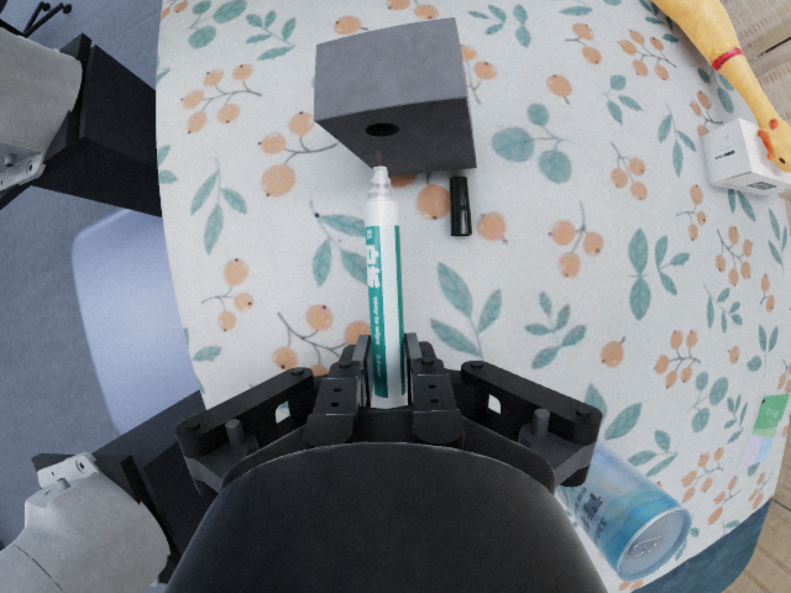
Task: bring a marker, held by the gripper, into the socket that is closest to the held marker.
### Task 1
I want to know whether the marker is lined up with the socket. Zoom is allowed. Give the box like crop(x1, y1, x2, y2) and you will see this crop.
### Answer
crop(280, 40, 500, 260)
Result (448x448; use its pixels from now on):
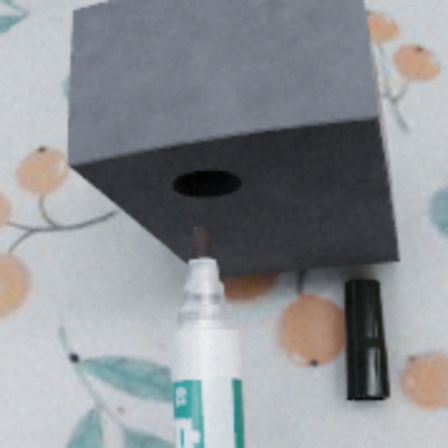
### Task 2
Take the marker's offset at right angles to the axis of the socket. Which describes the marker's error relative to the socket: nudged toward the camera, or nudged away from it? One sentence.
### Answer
It's nudged toward the camera.
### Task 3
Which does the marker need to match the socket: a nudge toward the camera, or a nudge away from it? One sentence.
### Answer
It needs a nudge away from the camera.
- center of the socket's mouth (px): (207, 184)
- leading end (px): (200, 227)
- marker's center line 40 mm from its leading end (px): (207, 393)
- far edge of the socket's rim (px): (207, 197)
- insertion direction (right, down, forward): [-0.04, -1.00, -0.05]
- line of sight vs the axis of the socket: 66°
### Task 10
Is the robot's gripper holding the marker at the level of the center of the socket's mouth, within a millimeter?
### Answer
no
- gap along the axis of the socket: 16.2 mm
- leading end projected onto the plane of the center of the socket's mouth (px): (198, 166)
